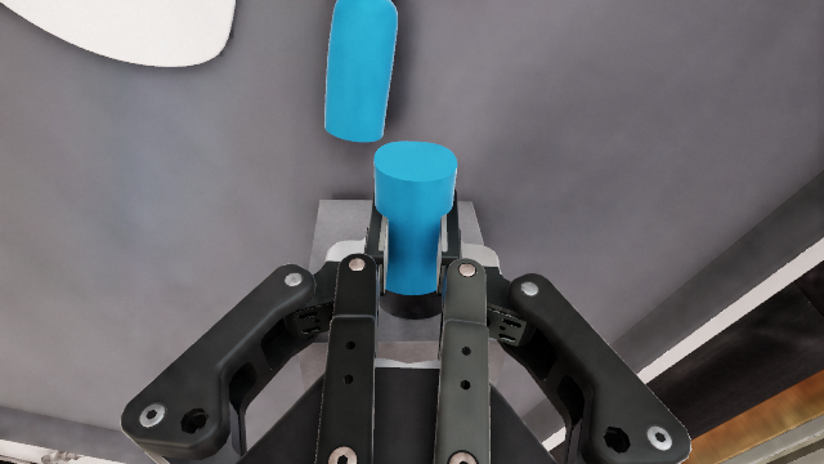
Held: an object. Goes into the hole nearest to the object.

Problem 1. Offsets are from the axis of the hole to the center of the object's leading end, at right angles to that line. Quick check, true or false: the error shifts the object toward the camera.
False

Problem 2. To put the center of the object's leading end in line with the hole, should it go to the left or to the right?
right

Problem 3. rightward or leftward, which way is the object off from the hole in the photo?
leftward

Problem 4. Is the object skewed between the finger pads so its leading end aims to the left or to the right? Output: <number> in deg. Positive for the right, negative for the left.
-1.5

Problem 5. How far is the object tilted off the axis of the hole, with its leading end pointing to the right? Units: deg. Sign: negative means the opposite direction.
0.0

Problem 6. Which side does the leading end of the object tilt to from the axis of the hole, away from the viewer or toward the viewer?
away
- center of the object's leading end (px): (410, 272)
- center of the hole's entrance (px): (413, 297)
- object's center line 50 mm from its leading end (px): (418, 178)
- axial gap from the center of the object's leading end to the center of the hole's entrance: 12 mm
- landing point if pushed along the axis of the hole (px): (409, 291)
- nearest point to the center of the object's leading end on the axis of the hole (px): (414, 278)
